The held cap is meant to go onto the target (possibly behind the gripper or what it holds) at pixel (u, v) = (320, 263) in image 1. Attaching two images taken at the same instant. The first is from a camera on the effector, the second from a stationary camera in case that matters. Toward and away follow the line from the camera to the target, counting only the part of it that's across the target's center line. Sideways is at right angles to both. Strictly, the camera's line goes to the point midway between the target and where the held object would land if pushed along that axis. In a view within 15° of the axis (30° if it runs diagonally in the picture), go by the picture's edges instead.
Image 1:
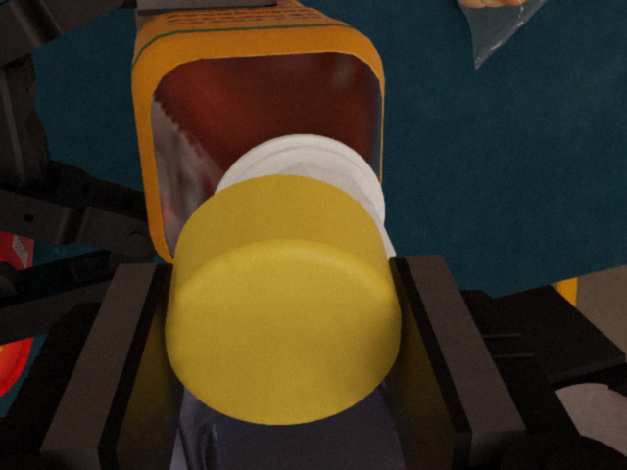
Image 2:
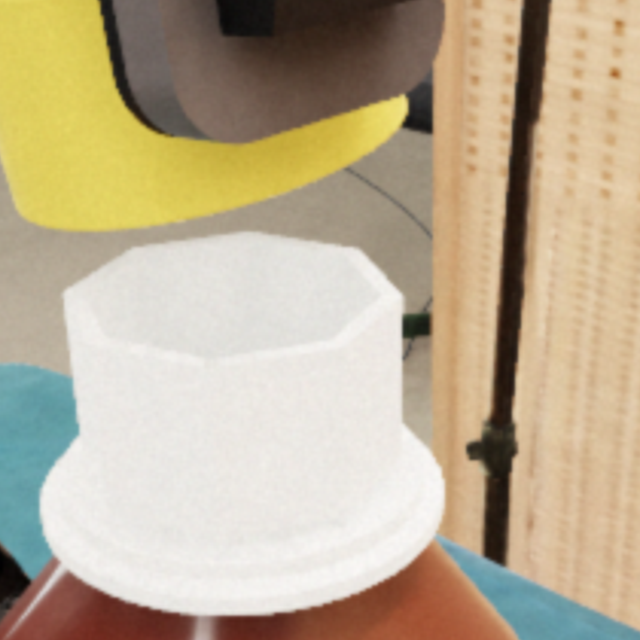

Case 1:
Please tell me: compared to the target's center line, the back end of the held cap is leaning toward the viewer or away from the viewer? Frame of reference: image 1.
away
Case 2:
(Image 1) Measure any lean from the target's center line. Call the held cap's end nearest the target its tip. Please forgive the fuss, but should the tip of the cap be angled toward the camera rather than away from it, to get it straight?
No
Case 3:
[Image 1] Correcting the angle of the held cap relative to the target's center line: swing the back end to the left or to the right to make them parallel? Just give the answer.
right
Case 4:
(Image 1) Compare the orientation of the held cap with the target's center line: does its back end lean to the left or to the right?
left
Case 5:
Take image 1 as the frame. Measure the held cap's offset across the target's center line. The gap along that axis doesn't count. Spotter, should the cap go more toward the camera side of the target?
No
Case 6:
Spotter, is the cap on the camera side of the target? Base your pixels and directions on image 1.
Yes
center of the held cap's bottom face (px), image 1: (280, 267)
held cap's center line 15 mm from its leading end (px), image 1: (284, 334)
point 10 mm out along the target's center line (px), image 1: (335, 293)
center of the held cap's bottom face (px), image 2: (210, 152)
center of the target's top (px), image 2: (232, 293)
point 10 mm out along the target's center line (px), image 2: (224, 161)
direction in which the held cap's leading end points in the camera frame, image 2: [0.22, 0.82, 0.53]
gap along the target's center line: 7.9 mm
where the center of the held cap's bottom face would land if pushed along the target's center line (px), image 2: (216, 250)
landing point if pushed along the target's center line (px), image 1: (272, 244)
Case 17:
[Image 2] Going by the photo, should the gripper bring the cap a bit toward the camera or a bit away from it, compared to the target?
A bit toward the camera, 8.8 mm.
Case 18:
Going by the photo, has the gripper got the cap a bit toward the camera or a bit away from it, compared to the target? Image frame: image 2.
A bit away from the camera, 8.8 mm.
